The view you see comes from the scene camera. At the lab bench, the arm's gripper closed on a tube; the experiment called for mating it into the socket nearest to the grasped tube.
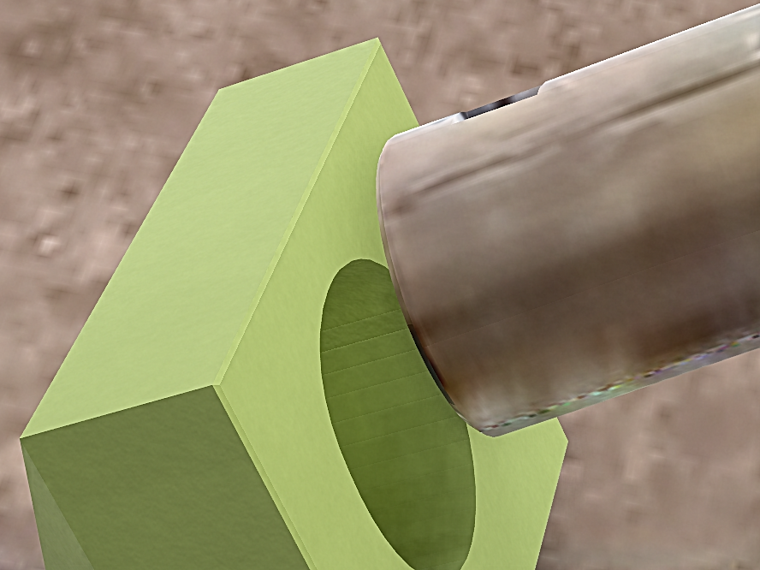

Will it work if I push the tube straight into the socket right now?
No. Swing the tube's back end 3 degrees toward the bottom of the picture and 5 degrees to the near side, pivoting on its leading end. Move the tube 0.0227 m toward the bottom of the picture and 0.0205 m to the near side. Then guide it straight in.
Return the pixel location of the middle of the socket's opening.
(401,420)
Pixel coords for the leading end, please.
(438,290)
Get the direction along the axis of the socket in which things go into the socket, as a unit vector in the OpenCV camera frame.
[-0.88, 0.26, 0.39]
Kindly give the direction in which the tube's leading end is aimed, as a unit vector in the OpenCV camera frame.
[-0.90, 0.32, 0.30]
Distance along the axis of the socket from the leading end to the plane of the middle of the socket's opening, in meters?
0.0067 m
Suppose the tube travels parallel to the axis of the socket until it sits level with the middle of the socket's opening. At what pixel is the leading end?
(408,299)
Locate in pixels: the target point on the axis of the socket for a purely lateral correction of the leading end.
(432,412)
